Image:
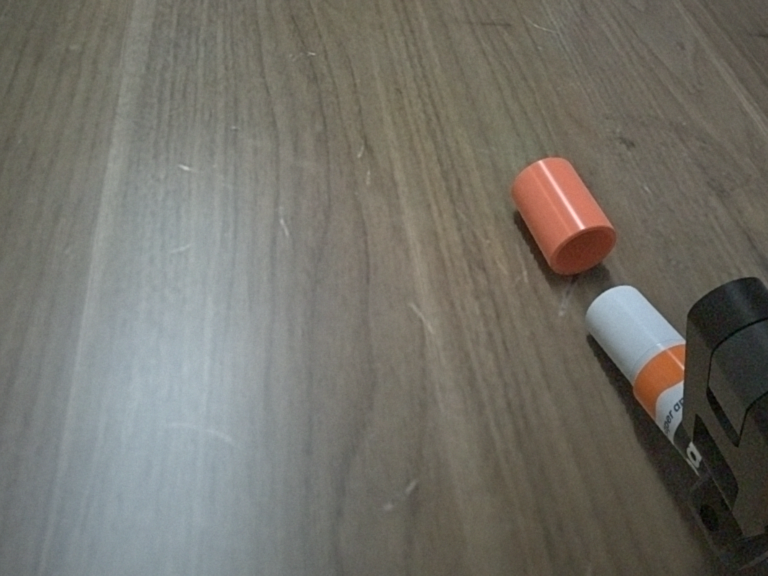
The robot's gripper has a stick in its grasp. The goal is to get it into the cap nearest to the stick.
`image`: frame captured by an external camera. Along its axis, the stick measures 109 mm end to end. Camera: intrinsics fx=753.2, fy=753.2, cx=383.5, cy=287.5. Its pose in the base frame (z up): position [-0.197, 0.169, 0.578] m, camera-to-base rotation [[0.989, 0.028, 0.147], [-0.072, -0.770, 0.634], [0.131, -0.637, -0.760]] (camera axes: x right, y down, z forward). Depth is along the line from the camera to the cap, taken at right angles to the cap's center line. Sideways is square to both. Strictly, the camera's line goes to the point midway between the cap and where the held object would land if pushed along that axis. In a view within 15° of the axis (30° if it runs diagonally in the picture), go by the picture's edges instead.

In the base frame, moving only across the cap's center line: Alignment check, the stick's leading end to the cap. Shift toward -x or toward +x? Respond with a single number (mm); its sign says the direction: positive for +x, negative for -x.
-0.3
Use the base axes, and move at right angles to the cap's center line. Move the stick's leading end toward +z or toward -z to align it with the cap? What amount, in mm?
3.9 mm +z
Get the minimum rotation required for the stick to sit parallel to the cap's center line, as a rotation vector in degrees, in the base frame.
[14, 3, 1]
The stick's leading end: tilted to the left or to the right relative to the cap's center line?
left
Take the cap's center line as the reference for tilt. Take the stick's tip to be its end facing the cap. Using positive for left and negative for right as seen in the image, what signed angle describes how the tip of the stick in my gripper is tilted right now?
8°
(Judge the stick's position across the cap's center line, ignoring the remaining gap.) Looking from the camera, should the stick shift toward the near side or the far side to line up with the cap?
Near side
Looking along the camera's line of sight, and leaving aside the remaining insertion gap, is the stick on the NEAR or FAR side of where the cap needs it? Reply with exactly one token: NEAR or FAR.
FAR
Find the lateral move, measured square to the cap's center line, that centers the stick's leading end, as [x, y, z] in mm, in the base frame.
[-0.3, -0.1, 3.9]
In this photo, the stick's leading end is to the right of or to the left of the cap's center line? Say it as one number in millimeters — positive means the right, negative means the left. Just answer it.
-2.2
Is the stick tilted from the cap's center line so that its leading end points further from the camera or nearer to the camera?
further
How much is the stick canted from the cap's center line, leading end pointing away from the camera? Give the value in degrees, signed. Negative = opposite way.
12
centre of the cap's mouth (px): [583, 251]
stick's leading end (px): [612, 310]
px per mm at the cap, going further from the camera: 1.5
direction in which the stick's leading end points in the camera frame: [-0.30, -0.58, 0.76]
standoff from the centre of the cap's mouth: 23.5 mm
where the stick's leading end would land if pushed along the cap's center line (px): [580, 258]
